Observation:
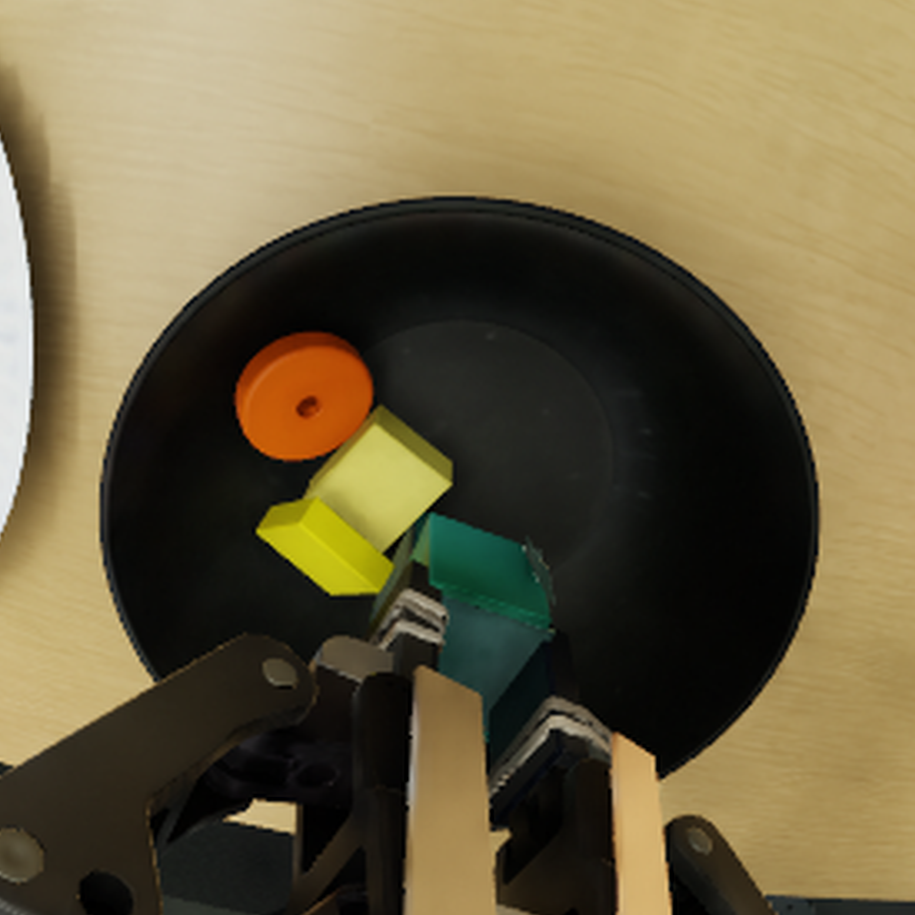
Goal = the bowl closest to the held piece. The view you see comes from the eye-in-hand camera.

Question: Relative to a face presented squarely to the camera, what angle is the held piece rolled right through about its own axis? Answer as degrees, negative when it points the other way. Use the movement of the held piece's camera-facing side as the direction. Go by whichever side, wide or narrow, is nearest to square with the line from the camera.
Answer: 25
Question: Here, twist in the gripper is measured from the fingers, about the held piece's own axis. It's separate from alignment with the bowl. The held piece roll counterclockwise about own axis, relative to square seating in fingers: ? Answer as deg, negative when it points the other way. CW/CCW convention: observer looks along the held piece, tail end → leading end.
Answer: 7
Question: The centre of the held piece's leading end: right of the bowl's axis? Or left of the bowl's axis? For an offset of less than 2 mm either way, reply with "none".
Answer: none
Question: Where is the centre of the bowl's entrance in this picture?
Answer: (458, 584)
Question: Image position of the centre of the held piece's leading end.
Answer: (457, 589)
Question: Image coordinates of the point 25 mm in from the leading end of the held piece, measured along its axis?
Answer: (461, 656)
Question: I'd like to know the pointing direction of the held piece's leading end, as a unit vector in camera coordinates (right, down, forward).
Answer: [-0.08, -0.50, 0.86]
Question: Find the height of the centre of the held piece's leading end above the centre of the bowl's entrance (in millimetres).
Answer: 3 mm
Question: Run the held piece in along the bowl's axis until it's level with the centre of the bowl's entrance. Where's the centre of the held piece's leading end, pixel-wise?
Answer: (457, 582)
